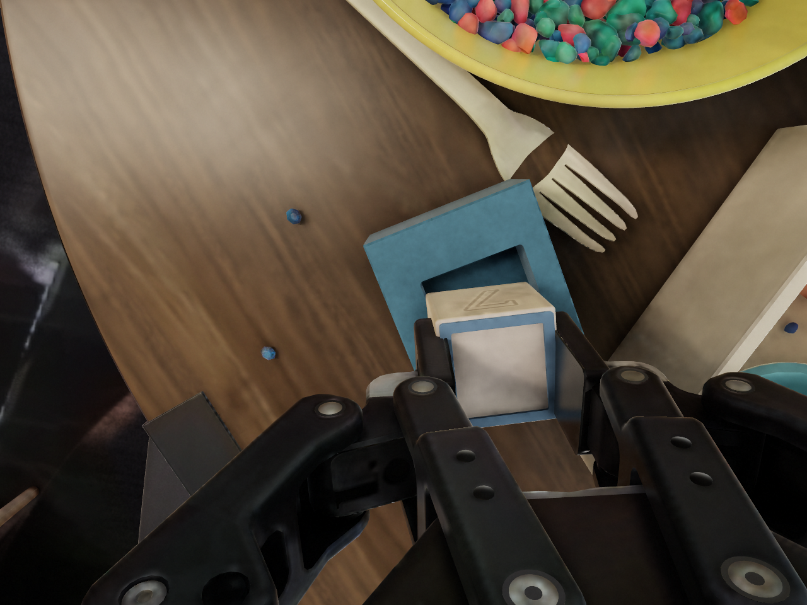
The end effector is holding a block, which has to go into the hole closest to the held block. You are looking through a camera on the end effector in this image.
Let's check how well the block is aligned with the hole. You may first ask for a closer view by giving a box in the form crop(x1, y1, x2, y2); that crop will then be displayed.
crop(390, 240, 640, 490)
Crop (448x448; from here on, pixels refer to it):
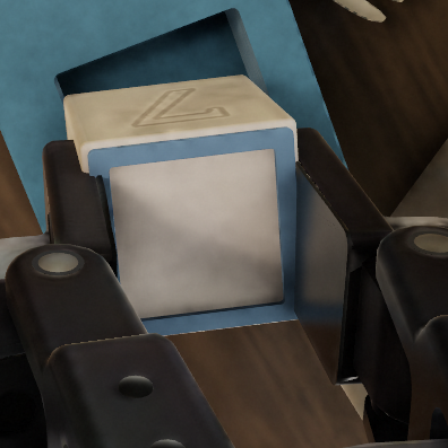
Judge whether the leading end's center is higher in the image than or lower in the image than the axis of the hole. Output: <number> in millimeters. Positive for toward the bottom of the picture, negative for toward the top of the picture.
+5
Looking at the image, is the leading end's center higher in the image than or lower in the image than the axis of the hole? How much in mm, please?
Lower, 5 mm
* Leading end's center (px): [162, 172]
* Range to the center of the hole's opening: 19.5 cm
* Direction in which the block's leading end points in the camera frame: [-0.06, -0.24, 0.97]
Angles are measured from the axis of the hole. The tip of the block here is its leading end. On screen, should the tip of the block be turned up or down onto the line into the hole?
down
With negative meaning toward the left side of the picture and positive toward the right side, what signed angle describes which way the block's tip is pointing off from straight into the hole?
-3°
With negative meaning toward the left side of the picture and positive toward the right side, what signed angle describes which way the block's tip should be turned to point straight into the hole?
+3°
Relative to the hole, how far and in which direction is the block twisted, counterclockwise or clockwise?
It's twisted 15° clockwise.
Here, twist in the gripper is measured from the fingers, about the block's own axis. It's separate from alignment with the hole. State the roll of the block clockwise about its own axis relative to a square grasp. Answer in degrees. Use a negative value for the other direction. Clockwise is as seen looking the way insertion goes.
-4
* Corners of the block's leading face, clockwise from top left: [62, 94], [246, 71], [258, 246], [81, 269]
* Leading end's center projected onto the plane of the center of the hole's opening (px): [155, 156]
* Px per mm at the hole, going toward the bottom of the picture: 5.6
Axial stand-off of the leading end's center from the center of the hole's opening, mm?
Can't tell exactly from nearly end-on: roughly 0 to 19 mm. A look from the side would settle it.
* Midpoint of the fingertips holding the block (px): [177, 186]
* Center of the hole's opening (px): [177, 130]
